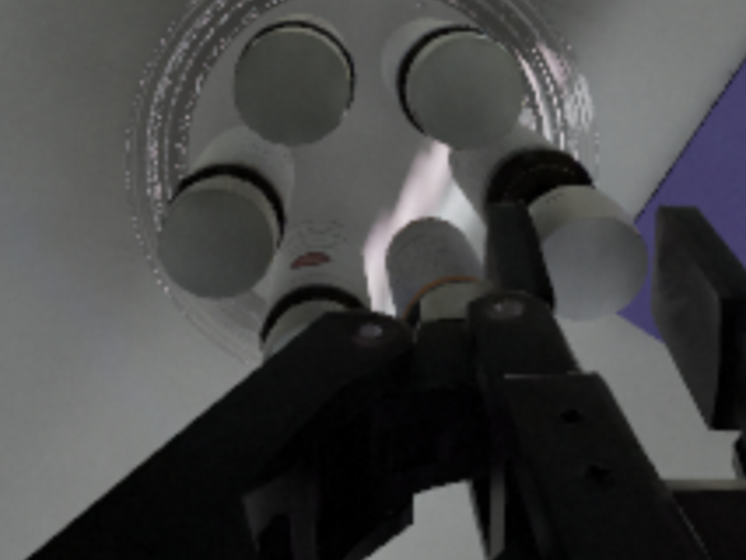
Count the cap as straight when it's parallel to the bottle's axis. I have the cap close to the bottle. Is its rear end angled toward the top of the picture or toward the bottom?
Bottom
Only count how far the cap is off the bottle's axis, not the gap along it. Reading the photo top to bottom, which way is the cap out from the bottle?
Toward the bottom
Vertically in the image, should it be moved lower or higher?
Higher
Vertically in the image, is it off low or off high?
Low
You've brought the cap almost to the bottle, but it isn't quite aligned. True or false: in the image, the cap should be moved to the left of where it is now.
True
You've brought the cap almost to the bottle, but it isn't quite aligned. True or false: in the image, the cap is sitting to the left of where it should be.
False
